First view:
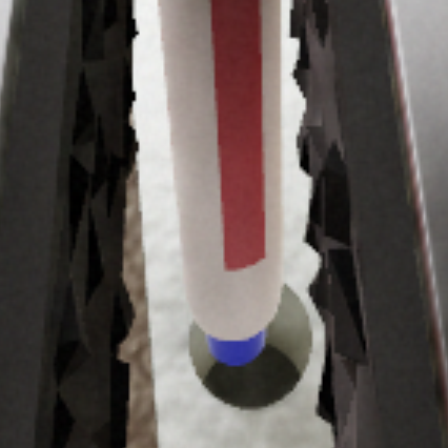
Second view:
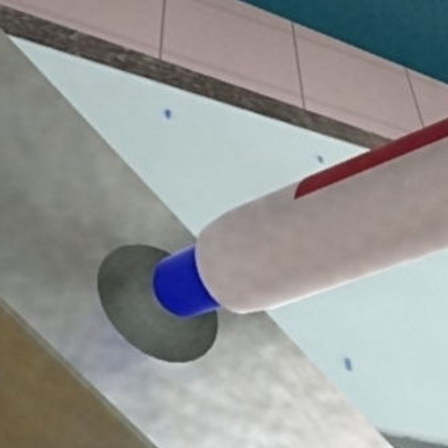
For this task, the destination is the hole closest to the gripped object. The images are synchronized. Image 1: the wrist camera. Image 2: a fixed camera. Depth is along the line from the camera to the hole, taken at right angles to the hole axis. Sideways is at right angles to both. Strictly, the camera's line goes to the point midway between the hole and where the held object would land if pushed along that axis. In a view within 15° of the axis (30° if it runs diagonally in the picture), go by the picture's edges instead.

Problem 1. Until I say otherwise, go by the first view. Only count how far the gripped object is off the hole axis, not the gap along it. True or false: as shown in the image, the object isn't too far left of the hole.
False

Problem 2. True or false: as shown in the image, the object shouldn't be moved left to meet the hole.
True

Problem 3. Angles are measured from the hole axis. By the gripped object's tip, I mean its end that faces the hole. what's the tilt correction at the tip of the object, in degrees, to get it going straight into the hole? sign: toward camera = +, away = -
-14°

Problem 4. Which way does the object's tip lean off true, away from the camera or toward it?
Toward
